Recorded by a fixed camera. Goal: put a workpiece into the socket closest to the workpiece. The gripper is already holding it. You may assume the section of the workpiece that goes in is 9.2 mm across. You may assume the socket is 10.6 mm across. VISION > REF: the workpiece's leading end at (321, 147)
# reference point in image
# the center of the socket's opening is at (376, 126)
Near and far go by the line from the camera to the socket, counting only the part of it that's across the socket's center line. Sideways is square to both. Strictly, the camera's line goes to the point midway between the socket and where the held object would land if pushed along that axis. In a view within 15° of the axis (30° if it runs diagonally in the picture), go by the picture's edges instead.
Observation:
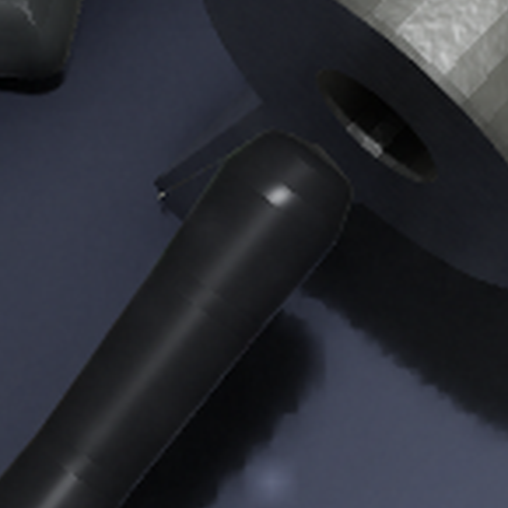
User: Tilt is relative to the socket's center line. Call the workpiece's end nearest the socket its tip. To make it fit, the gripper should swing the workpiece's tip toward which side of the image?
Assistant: Right
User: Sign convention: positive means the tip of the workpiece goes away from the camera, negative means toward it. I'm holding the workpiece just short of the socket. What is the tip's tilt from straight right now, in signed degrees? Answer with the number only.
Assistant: -16
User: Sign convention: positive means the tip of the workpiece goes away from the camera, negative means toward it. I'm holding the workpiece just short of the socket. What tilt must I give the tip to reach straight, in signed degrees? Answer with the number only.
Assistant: 16
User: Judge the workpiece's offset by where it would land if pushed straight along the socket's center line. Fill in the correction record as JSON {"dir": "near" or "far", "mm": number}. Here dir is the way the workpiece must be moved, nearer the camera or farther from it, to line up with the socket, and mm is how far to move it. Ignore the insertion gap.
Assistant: {"dir": "near", "mm": 4}
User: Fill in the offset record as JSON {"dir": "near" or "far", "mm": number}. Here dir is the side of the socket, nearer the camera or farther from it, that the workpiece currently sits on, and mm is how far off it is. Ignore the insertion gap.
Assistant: {"dir": "far", "mm": 4}
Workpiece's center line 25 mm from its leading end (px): (97, 443)
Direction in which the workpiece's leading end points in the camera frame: [0.60, -0.80, 0.04]
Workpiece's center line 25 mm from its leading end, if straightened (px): (71, 411)
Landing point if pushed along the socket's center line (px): (346, 121)
